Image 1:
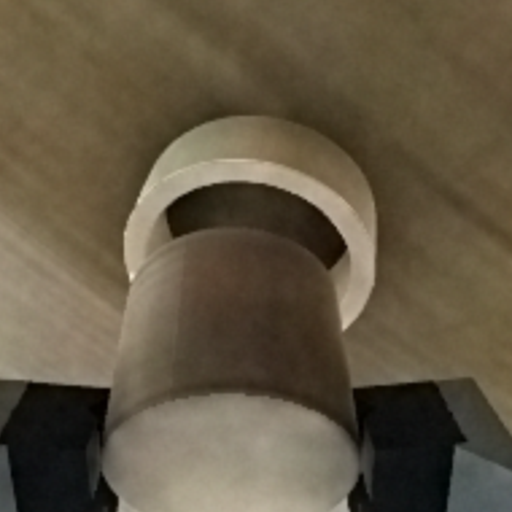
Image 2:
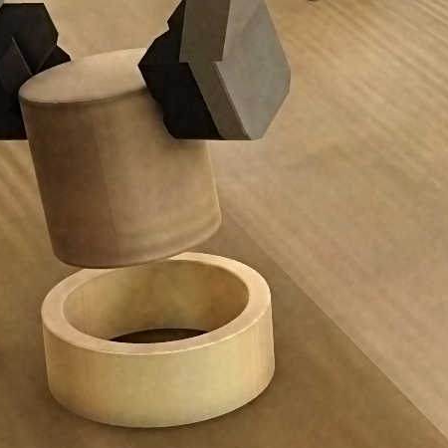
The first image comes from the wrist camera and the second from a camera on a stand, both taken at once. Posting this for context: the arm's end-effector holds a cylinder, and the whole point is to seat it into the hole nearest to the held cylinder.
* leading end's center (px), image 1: x=232, y=306
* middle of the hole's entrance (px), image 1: x=247, y=269
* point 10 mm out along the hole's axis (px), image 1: x=238, y=311
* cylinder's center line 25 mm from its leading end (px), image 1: x=231, y=449
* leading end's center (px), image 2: x=137, y=237
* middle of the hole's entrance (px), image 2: x=156, y=300
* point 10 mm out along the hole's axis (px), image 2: x=151, y=248
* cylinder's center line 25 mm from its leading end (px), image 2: x=109, y=96
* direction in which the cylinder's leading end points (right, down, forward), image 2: [0.17, 0.90, 0.40]
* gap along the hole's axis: 13.8 mm
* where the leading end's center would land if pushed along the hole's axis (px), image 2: x=144, y=310
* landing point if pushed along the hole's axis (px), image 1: x=246, y=248
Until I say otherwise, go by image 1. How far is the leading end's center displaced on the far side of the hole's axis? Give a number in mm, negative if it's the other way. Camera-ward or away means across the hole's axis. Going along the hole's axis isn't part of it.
-4.1
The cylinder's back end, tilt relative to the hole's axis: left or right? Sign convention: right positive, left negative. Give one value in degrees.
+8
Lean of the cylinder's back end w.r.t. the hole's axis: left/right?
right
